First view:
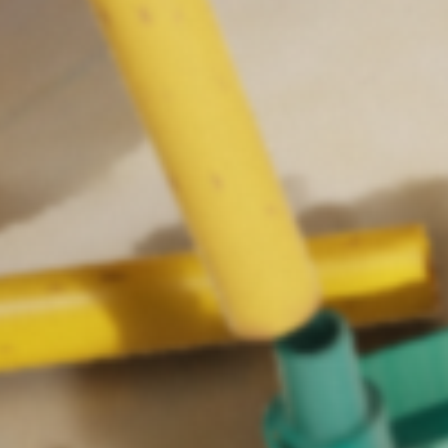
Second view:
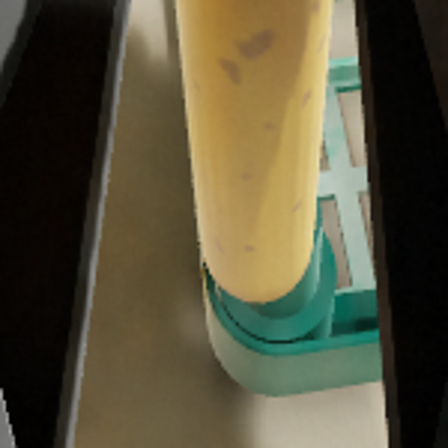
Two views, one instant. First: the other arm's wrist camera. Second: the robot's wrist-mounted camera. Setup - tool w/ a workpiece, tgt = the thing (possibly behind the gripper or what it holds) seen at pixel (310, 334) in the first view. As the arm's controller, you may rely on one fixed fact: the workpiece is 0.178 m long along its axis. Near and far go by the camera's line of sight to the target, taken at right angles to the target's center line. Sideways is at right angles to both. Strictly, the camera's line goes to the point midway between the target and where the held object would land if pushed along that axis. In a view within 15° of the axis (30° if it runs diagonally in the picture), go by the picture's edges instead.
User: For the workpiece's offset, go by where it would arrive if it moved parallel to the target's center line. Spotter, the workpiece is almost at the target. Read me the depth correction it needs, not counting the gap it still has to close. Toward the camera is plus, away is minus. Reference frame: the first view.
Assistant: +5 mm
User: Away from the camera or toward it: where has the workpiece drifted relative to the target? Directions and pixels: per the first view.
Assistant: Away from it
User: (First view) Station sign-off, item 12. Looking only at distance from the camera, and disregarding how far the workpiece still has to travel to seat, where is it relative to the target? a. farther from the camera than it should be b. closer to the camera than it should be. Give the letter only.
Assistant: a
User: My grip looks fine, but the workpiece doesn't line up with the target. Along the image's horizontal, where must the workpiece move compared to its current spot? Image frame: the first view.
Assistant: To the right of it.
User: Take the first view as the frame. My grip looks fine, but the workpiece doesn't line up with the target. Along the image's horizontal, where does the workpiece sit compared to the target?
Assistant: To the left of it.
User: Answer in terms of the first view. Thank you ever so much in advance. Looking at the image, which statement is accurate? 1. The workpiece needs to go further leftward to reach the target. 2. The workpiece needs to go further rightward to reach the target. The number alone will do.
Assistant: 2
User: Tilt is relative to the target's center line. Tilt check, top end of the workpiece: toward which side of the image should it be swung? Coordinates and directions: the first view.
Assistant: Right
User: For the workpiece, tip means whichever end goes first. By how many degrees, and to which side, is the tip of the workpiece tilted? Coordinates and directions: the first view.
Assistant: 7° to the right
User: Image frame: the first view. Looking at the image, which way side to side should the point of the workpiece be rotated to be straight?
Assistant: Left
